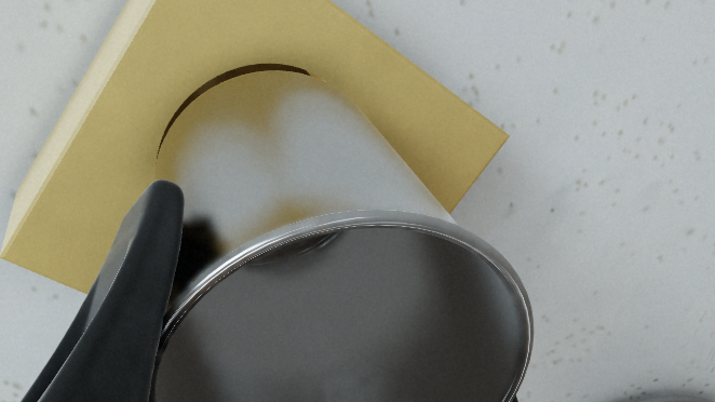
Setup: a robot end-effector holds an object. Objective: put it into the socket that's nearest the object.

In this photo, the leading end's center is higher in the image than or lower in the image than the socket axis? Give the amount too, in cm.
Higher, 0.4 cm
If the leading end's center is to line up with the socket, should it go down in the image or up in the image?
Down
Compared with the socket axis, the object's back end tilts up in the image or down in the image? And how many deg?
Down, 6 degrees
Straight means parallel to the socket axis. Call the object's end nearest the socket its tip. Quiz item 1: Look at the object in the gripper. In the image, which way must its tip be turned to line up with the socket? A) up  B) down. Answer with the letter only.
B
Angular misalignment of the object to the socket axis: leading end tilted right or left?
Right
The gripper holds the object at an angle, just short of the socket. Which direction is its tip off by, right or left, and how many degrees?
Right, 5 degrees
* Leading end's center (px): (266, 174)
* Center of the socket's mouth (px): (262, 170)
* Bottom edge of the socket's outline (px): (262, 263)
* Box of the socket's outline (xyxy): [155, 63, 362, 263]
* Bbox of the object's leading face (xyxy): [157, 69, 370, 261]
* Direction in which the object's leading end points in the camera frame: [-0.15, -0.49, 0.86]
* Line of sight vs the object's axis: 29 degrees
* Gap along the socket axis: 1.2 cm
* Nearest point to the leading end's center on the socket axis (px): (273, 185)
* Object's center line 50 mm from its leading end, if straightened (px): (325, 258)
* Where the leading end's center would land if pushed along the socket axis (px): (256, 159)
